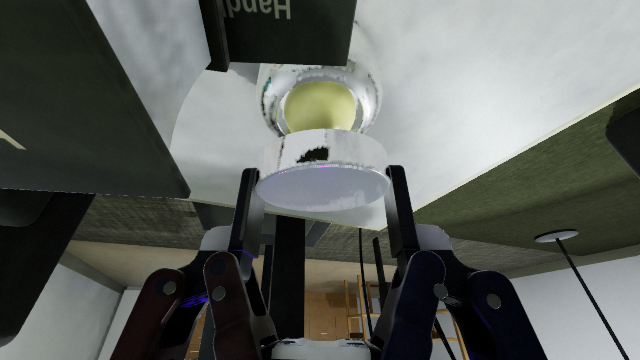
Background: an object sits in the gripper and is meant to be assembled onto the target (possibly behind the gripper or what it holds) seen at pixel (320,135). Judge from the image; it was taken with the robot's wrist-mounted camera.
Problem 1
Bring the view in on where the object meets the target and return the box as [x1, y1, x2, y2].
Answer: [170, 40, 370, 240]
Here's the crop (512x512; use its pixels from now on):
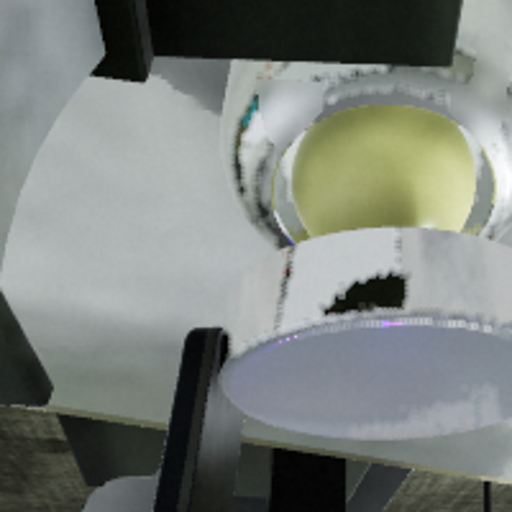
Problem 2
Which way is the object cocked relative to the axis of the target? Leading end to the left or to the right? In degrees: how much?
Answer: 0 degrees
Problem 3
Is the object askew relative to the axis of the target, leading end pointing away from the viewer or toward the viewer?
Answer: toward
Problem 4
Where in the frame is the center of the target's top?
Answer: [385, 243]
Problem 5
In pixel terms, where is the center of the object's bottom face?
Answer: [390, 323]
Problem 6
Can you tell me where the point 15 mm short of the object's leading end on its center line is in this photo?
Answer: [392, 394]
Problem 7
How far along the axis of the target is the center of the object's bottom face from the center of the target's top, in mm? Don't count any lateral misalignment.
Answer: 21 mm
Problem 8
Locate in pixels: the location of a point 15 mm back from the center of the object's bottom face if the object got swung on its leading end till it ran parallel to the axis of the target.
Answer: [392, 389]
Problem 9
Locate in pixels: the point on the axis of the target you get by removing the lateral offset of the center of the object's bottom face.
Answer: [388, 323]
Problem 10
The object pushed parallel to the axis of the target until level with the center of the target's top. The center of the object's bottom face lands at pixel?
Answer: [387, 243]
